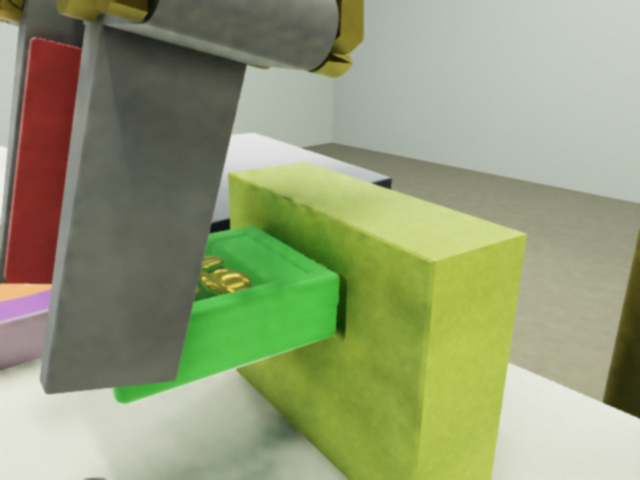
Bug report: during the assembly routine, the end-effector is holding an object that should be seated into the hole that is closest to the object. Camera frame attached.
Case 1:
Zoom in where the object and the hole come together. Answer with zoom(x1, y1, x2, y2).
zoom(170, 170, 390, 390)
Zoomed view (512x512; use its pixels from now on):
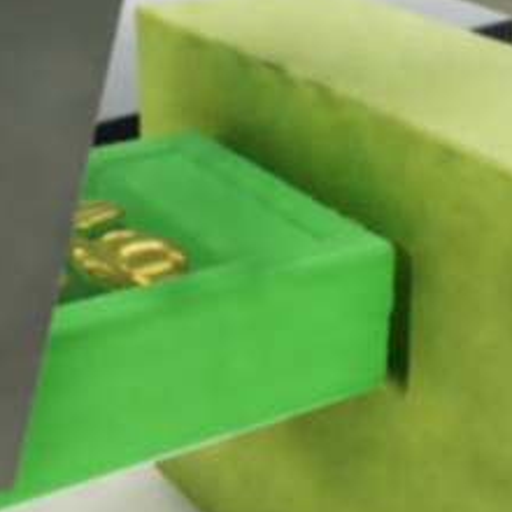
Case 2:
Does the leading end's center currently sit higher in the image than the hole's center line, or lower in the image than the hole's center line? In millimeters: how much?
2 mm higher
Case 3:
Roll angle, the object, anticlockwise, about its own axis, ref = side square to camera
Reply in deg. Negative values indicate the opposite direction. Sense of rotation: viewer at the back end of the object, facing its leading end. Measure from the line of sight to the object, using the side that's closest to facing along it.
-28
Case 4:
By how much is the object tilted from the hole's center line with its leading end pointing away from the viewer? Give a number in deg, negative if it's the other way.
-1
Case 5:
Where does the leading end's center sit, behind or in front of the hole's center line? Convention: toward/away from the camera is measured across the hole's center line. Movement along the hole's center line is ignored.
in front
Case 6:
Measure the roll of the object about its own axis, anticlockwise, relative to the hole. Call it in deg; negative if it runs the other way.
-1
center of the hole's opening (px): [293, 260]
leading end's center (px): [288, 244]
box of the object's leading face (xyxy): [198, 124, 401, 387]
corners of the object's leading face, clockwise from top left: [198, 124], [401, 242], [395, 387], [200, 246]
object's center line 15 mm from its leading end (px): [172, 273]
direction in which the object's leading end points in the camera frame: [0.82, -0.18, 0.54]
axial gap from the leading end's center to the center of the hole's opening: 1 mm
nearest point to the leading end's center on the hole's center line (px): [287, 261]
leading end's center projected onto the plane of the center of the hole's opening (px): [294, 242]
